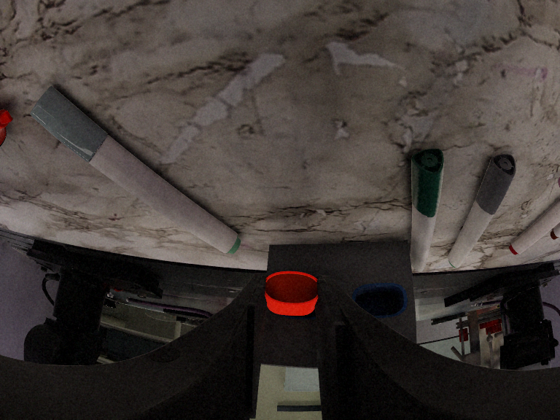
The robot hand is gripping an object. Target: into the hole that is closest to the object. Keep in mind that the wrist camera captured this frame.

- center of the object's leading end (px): (291, 300)
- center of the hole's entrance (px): (303, 301)
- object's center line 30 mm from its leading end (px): (291, 288)
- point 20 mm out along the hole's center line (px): (298, 294)
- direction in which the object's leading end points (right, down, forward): [0.03, 0.52, 0.85]
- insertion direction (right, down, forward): [0.21, 0.51, 0.83]
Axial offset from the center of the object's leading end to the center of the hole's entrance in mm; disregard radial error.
Hard to tell when looking along the axis: roughly 0 to 13 mm. A look from the side would settle it.
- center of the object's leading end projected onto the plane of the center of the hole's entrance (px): (292, 301)
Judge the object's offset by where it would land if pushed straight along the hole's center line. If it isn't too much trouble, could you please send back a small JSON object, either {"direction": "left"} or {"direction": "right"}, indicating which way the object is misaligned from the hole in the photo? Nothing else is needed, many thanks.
{"direction": "left"}
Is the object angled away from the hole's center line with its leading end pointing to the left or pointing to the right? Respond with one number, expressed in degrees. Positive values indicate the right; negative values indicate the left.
-10
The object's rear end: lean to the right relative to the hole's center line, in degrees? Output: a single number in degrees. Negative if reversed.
10
